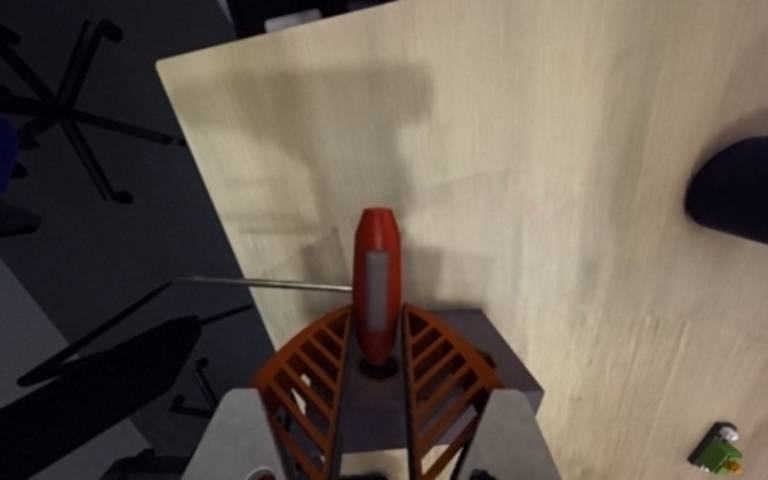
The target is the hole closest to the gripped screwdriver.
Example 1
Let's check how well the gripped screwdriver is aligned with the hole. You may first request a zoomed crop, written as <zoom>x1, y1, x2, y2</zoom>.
<zoom>250, 250, 470, 470</zoom>
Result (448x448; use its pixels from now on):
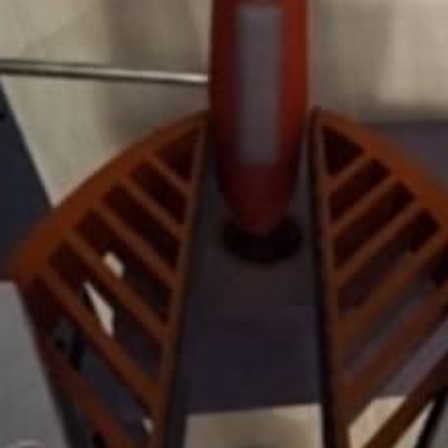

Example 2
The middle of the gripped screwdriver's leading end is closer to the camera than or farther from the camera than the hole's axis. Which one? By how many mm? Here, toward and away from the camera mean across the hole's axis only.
8.7 mm closer

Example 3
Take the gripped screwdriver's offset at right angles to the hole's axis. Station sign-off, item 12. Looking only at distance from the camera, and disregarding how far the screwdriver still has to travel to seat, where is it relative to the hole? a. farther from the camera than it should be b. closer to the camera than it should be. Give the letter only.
b

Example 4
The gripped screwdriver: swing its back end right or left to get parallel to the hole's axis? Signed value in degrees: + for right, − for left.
1
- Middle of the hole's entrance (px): [262, 235]
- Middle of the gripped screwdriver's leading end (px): [256, 223]
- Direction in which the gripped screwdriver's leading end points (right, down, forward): [-0.02, 0.95, 0.32]
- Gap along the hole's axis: 14.0 mm
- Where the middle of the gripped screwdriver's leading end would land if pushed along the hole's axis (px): [255, 261]
